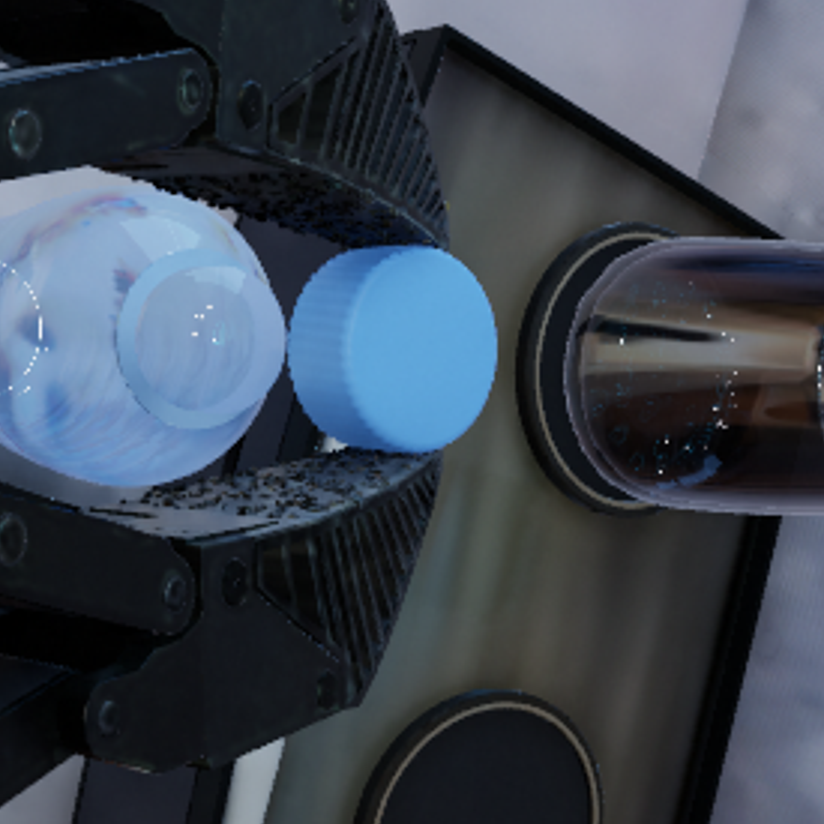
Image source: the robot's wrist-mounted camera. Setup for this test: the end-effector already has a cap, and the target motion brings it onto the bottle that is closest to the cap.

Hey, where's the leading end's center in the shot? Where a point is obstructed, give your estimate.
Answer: (367, 348)

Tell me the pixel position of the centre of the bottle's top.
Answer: (223, 340)

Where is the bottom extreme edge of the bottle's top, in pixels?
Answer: (220, 414)

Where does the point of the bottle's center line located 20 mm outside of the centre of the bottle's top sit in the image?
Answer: (276, 342)

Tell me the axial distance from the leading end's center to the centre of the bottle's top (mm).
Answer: 37

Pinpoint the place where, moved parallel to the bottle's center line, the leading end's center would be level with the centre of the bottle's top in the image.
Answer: (258, 343)

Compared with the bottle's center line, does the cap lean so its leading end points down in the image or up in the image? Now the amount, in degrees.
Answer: 1° down

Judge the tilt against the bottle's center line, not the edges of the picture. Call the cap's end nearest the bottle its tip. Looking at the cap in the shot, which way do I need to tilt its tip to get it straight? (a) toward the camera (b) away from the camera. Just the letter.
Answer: b

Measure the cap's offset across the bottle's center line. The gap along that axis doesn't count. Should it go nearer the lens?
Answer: Yes
